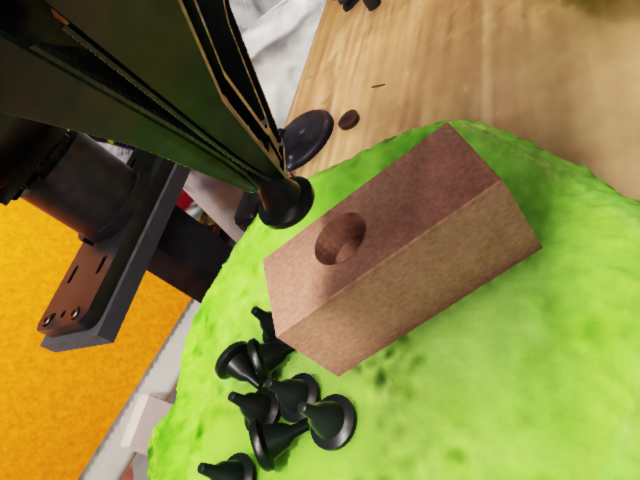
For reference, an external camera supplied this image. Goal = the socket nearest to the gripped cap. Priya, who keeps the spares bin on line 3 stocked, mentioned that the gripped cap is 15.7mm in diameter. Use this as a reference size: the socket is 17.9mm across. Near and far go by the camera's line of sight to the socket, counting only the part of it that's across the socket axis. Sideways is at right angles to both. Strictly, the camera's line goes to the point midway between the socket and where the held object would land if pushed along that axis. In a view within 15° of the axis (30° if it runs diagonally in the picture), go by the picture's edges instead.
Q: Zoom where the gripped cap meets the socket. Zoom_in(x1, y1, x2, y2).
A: zoom_in(250, 140, 430, 320)
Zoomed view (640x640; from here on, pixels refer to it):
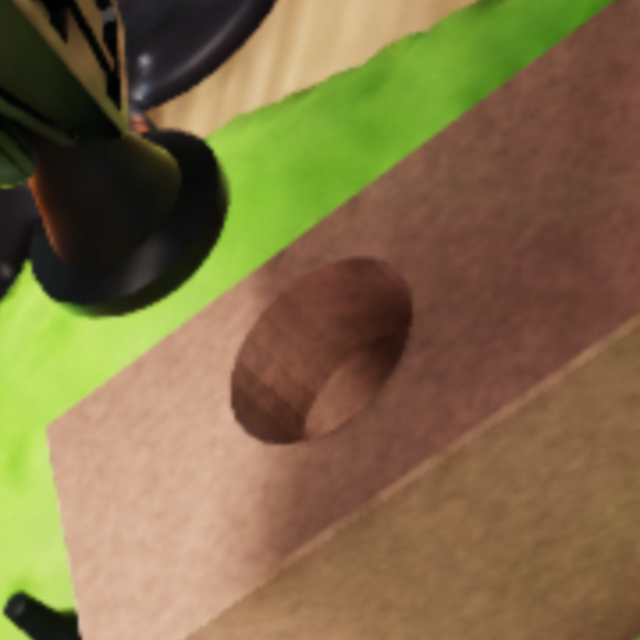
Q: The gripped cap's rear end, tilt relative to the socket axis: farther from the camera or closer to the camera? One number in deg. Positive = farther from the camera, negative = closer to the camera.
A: -7
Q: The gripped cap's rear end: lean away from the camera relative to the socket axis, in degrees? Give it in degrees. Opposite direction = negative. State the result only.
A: -7
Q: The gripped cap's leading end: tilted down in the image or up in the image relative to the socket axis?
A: down
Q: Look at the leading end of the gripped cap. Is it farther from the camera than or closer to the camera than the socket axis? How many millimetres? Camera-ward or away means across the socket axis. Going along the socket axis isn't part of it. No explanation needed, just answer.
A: 2 mm closer
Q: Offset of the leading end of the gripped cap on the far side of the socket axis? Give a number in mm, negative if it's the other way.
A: -2
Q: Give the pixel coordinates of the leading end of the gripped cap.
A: (141, 237)
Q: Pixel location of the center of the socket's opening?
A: (318, 348)
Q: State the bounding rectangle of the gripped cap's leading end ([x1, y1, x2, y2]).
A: [50, 151, 237, 327]
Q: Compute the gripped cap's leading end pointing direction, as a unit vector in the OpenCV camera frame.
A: [0.47, 0.55, 0.69]
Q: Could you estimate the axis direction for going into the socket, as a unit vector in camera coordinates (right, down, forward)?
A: [0.59, 0.54, 0.60]
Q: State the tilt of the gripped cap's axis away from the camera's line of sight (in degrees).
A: 51
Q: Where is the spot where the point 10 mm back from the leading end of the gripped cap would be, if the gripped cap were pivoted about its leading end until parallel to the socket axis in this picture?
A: (50, 153)
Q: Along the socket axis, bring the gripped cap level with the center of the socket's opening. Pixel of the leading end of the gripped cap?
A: (305, 386)
